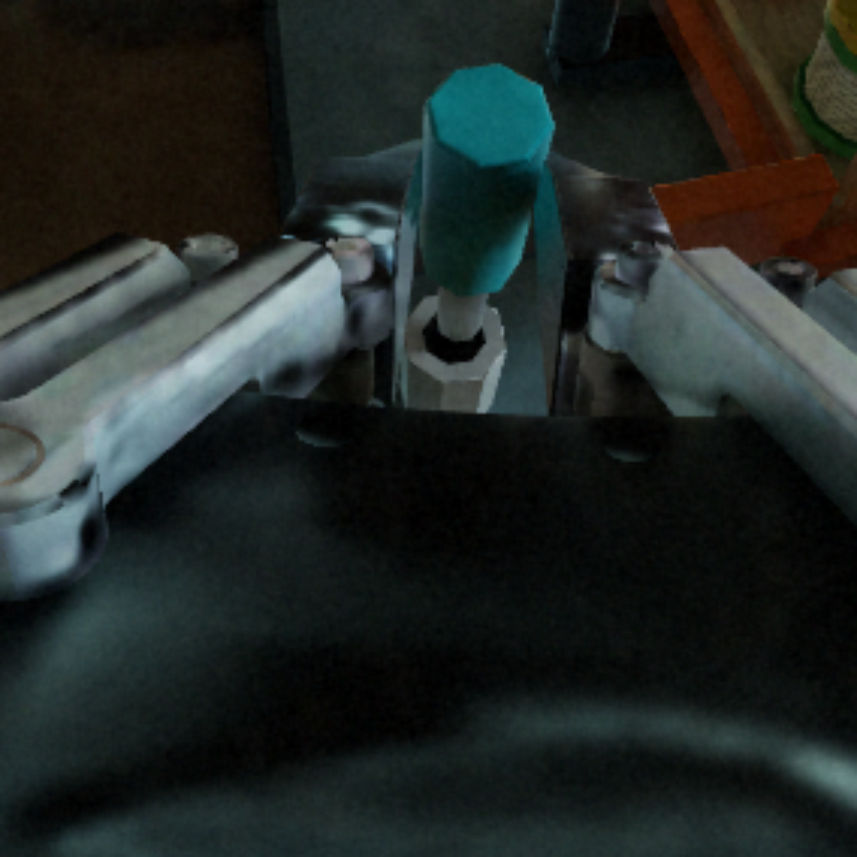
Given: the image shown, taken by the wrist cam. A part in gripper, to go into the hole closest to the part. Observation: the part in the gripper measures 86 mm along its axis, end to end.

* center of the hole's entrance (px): (453, 336)
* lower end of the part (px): (457, 331)
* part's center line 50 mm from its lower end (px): (472, 229)
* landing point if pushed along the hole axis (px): (457, 334)
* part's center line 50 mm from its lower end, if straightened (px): (474, 208)
